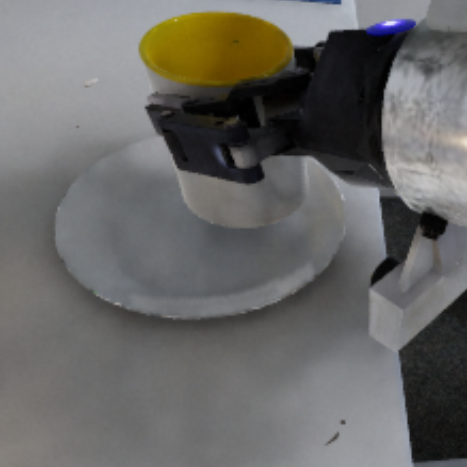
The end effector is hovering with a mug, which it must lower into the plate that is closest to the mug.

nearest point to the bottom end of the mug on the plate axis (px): (203, 193)
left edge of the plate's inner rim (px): (58, 229)
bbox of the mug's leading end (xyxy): [183, 153, 309, 229]

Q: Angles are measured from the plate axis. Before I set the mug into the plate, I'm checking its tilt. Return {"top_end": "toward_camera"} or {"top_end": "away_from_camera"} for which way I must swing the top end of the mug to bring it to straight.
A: {"top_end": "toward_camera"}

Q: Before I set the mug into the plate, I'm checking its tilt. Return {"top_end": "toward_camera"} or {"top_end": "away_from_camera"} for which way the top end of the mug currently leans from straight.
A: {"top_end": "away_from_camera"}
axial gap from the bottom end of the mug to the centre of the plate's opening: 0.0162 m
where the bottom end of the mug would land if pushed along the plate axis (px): (250, 207)
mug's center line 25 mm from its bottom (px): (240, 156)
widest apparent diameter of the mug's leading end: 125 px
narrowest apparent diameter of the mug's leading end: 75 px
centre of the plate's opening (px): (208, 212)

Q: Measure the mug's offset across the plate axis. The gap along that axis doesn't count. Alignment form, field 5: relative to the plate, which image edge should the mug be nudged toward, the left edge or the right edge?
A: Left edge

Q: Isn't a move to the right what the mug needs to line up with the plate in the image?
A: No
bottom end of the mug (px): (247, 188)
